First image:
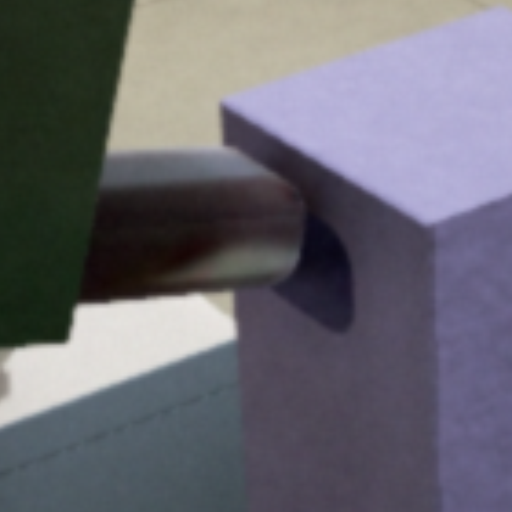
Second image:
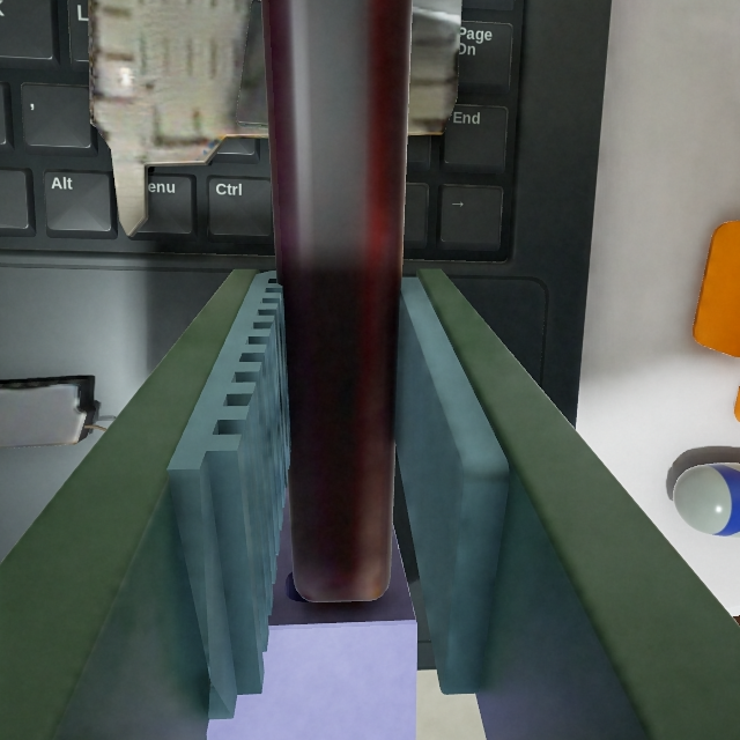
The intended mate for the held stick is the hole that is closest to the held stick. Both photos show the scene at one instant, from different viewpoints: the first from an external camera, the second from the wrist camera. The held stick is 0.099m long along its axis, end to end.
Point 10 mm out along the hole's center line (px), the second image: (332, 530)
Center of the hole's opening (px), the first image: (301, 260)
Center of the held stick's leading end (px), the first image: (271, 213)

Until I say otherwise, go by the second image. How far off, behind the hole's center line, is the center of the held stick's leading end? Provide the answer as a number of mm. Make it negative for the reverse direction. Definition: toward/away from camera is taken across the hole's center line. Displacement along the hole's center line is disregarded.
-5.1

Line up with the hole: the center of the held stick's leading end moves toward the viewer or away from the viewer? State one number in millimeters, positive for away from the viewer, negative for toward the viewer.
+5.1
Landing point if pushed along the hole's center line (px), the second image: (342, 598)
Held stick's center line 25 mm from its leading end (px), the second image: (341, 464)
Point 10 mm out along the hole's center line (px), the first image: (214, 292)
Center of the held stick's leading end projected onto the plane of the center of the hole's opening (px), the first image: (289, 206)
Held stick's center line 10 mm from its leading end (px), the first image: (184, 219)
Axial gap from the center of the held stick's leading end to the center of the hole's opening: 2.0 mm

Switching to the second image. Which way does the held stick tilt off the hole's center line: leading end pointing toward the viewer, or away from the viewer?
Away

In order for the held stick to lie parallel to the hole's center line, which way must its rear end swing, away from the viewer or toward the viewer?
Away

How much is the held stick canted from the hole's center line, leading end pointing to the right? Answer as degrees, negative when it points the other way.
0
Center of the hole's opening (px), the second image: (333, 582)
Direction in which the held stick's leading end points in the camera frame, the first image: [0.85, -0.07, 0.52]
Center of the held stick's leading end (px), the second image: (342, 587)

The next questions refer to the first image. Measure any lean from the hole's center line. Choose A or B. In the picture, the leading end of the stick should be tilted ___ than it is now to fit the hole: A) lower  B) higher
B
